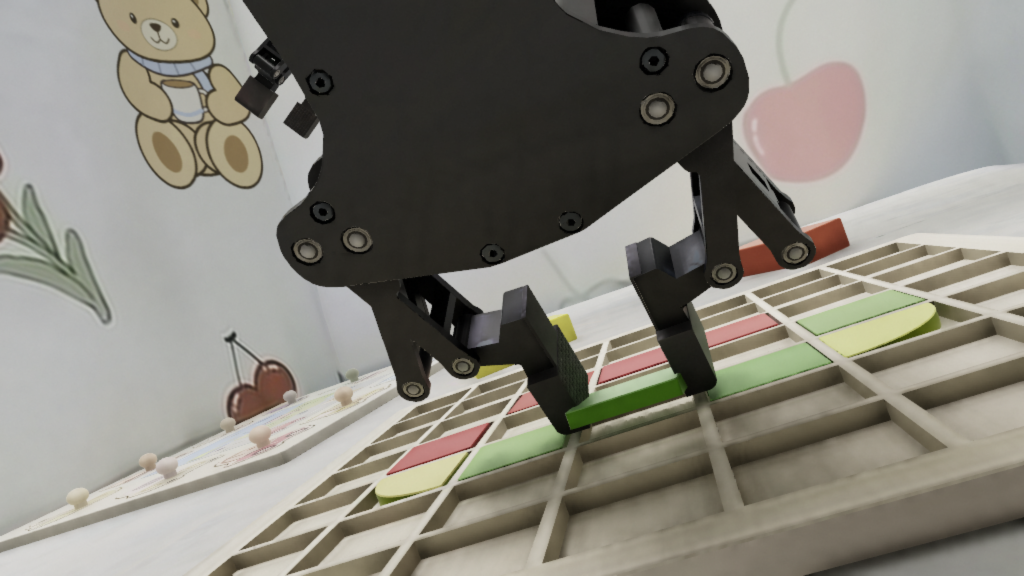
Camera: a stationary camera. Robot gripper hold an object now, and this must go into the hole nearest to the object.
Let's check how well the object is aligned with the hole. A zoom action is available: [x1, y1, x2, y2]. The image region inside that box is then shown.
[520, 290, 770, 540]
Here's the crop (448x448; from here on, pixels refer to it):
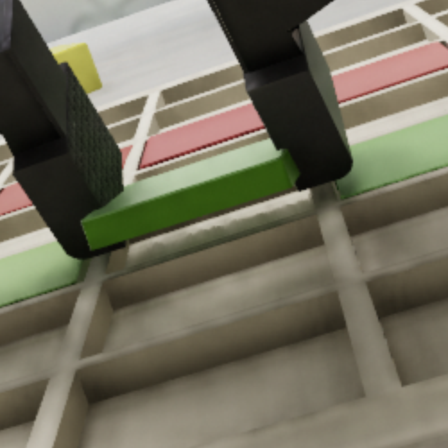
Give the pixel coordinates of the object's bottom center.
(205, 200)
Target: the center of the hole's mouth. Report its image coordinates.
(209, 215)
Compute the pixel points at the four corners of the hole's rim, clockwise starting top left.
(120, 220), (303, 161), (315, 208), (103, 275)
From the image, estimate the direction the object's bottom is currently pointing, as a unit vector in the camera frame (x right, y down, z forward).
[0.34, 0.94, -0.07]
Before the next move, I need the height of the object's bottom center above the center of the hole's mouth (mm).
3 mm
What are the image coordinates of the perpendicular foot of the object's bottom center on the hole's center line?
(202, 196)
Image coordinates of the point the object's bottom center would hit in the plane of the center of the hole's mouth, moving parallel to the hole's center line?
(212, 219)
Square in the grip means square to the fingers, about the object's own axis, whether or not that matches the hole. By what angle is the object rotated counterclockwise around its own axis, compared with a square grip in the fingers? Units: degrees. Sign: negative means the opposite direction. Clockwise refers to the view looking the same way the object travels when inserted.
0
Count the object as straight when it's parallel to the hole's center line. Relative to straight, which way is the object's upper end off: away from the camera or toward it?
Its upper end is off away from the camera.
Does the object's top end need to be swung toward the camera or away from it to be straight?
The top end needs to be swung toward the camera.
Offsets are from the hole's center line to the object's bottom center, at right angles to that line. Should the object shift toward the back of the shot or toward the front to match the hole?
Toward the back
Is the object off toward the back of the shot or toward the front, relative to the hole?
Toward the front
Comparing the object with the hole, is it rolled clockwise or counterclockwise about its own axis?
clockwise
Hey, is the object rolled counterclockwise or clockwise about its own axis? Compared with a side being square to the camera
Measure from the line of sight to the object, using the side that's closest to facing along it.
clockwise
